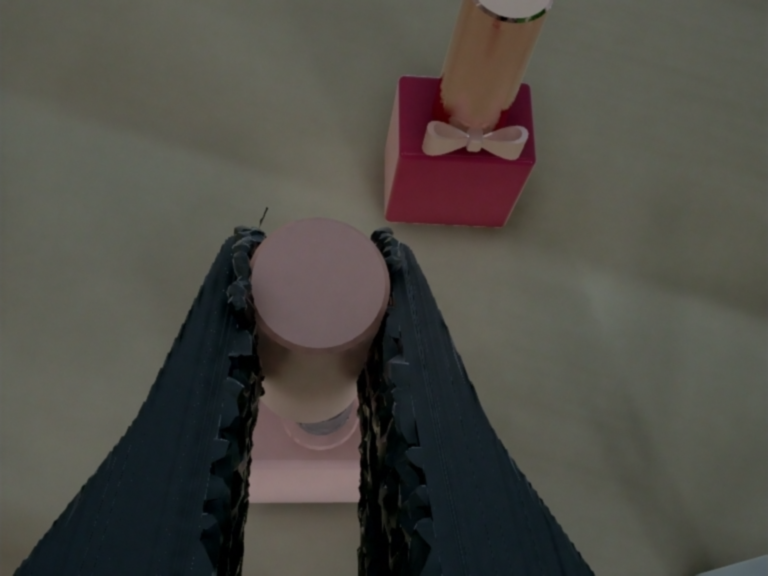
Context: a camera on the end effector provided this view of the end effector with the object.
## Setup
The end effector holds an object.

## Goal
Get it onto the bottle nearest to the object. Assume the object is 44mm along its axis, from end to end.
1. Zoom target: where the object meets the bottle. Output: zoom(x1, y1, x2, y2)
zoom(190, 160, 490, 460)
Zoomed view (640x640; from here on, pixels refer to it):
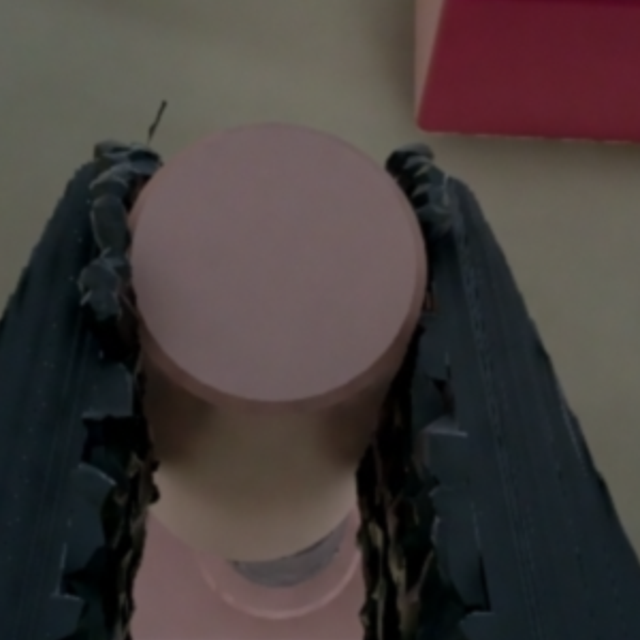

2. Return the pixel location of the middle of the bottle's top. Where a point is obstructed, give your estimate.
(282,498)

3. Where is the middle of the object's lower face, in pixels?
(251,440)

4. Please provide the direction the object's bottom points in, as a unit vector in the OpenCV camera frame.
[-0.11, 0.28, 0.95]

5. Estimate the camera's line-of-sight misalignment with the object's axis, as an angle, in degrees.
12

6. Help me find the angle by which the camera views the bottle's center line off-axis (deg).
16

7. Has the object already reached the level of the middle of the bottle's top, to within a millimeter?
No

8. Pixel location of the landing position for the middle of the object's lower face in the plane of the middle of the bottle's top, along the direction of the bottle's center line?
(245,518)

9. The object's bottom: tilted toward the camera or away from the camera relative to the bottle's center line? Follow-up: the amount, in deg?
6 degrees away

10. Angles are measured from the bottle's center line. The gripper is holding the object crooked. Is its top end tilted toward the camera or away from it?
toward

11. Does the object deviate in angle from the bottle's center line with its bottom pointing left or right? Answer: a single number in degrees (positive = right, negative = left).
-1

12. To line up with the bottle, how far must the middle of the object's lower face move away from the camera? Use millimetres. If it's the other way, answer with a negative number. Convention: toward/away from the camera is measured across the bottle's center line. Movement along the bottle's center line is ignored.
1.9
